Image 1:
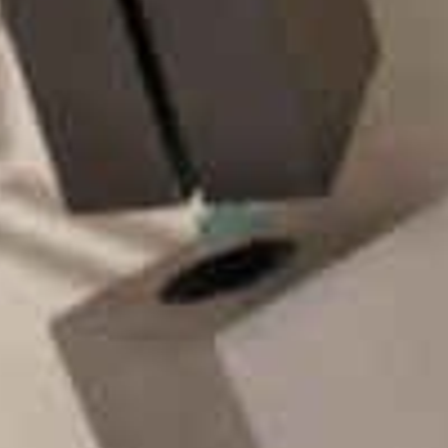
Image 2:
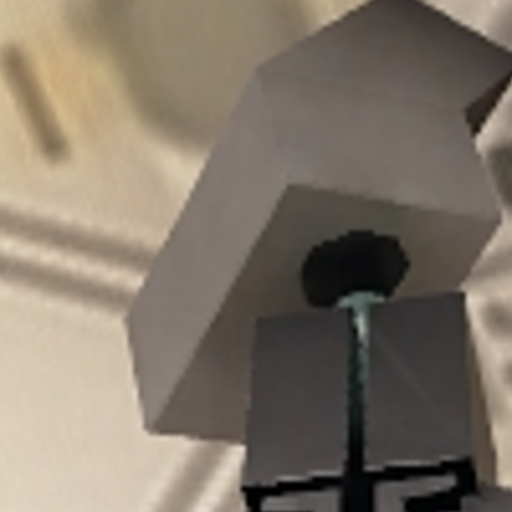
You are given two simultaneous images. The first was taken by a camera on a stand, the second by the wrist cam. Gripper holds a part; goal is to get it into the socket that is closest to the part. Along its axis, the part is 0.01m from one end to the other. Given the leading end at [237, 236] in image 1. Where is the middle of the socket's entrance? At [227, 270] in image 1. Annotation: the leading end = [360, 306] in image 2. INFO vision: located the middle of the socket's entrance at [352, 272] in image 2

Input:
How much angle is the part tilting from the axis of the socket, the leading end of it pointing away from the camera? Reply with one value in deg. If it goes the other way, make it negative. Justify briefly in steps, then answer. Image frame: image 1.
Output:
If it were straight, the part would be seen about 75° from end-on
It's seen about 77° from end-on
Its rear end leans 77 - 75 = 2° further from the camera, so its leading end points nearer to the camera
Answer: -2
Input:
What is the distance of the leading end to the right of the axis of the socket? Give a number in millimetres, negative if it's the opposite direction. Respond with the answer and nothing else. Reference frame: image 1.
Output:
1.4
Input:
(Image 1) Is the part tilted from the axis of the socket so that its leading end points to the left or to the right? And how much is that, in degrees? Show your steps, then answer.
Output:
Leading end at [237, 236]
10 mm back along its center line: [197, 85]
If it were straight, that would be at [176, 92]
The difference has a component of 22.4 px to the right
At about 16.01 px/mm, that's 22.4 / 16.01 = 1.4 mm
Its rear end leans asin(1.4 / 10) = 8° that way, so its leading end points to the left
Answer: Left, 8 degrees
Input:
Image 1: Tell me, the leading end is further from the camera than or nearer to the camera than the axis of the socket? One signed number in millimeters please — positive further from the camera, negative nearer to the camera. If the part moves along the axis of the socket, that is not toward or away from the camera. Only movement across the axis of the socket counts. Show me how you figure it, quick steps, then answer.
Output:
Image 1: leading end at [237, 236], socket at [227, 270]
Image 2: leading end at [360, 306], socket at [352, 272]
Let g be the gap along the axis, d the offset away from image 1's camera, and s the offset to the right in image 1
s ≈ 1.4 mm
In image 1 it looks 1.7 mm out along the axis: 0.96 g + 0.26 d = 1.7
In image 2 it looks 2.8 mm out along the axis: 0.75 g + 0.61 d + 0.26 s = 2.8
Solving: g = 1.0 mm, d = 2.7 mm
Answer: 2.7
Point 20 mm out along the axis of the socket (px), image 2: [411, 466]
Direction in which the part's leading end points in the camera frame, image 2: [-0.10, -0.74, 0.67]
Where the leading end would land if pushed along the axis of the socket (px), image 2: [357, 296]
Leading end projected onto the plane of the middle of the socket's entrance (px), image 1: [244, 251]
